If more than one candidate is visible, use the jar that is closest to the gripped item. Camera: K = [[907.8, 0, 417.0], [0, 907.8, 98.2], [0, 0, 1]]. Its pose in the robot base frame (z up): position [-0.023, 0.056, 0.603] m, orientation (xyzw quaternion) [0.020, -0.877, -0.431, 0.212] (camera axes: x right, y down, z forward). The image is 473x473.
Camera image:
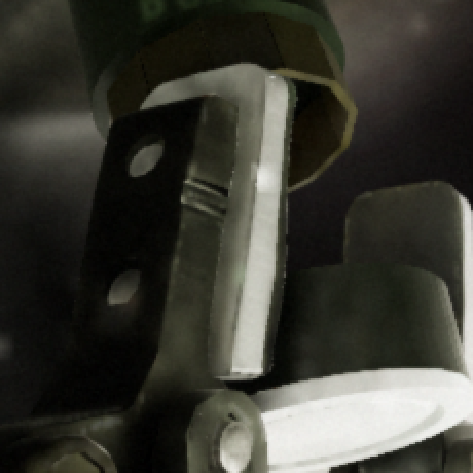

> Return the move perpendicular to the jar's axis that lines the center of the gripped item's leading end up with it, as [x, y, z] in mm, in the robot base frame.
[1.2, -2.2, 0.0]

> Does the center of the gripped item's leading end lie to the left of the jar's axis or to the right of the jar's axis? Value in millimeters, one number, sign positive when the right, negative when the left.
0.6

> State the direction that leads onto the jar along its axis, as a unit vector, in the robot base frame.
[0.00, 0.00, -1.00]

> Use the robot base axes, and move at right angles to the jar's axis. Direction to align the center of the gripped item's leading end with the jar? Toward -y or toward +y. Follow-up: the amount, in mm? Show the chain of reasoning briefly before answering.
Move to the right ≈ -0.6 mm, along [-0.97, -0.25, 0.00]
Move further from the camera ≈ -2.4 mm, along [-0.25, 0.97, 0.00]
y: -0.6 × -0.25 + -2.4 × 0.97 = -2.2 mm
=> -y, 2.2 mm

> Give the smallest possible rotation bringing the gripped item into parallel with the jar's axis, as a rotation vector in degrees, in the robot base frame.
[5, -7, 0]

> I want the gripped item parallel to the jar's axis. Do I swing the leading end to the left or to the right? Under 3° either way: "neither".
left

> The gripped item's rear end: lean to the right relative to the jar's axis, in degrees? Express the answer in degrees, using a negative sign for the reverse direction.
-7

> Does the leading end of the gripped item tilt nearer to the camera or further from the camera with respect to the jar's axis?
nearer

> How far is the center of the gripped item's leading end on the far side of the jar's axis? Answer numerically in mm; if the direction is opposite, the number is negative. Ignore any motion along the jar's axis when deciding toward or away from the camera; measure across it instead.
2.4

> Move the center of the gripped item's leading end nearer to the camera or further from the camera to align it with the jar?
nearer

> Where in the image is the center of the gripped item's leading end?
(305, 327)

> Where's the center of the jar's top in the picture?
(243, 149)

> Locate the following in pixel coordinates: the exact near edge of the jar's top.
(220, 78)

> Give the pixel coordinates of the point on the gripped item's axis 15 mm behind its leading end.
(324, 440)

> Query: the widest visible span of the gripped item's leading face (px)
300 px

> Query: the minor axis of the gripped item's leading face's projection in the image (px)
100 px

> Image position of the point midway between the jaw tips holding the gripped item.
(326, 128)

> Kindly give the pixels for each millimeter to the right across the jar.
6.8

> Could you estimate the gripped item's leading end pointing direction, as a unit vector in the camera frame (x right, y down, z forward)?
[-0.23, -0.82, 0.52]

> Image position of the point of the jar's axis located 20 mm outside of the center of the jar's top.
(280, 264)

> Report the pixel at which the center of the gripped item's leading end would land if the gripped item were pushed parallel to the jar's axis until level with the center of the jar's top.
(250, 156)

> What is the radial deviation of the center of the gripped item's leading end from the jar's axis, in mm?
2.5 mm
